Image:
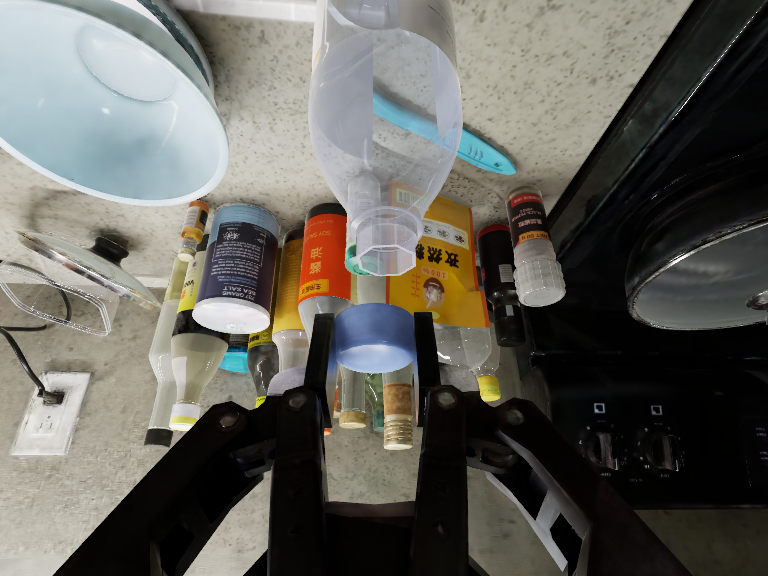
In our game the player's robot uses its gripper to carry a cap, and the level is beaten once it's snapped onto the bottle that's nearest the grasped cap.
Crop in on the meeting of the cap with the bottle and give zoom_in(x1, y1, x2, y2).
zoom_in(290, 240, 470, 420)
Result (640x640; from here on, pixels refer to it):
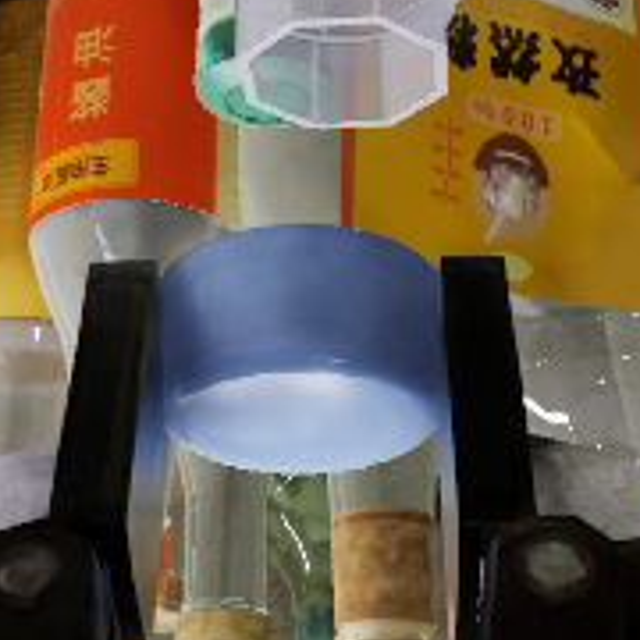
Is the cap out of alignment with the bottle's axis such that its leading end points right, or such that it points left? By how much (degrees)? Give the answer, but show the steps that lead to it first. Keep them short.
Leading end at [301, 296]
10 mm back along its center line: [301, 378]
If it were straight, that would be at [300, 381]
The difference has a component of 0.5 px right
At about 9.25 px/mm, that's 0.5 / 9.25 = 0.1 mm
Its rear end leans asin(0.1 / 10) = 1° that way, so its leading end points left
Final answer: Left, 1°
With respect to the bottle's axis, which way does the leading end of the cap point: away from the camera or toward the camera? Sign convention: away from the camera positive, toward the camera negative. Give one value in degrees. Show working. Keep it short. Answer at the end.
If it were straight, the cap would be seen about 66° from end-on
It's seen about 61° from end-on
Its rear end leans 66 - 61 = 5° toward the camera, so its leading end points away from the camera
Final answer: 5
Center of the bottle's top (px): [343, 76]
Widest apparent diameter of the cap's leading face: 288 px
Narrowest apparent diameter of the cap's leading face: 139 px
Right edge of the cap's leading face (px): [445, 294]
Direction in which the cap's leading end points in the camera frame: [-0.01, -0.84, 0.55]
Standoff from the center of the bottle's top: 29.0 mm
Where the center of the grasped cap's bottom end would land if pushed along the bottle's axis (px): [301, 75]
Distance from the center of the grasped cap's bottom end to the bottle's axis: 5.1 mm
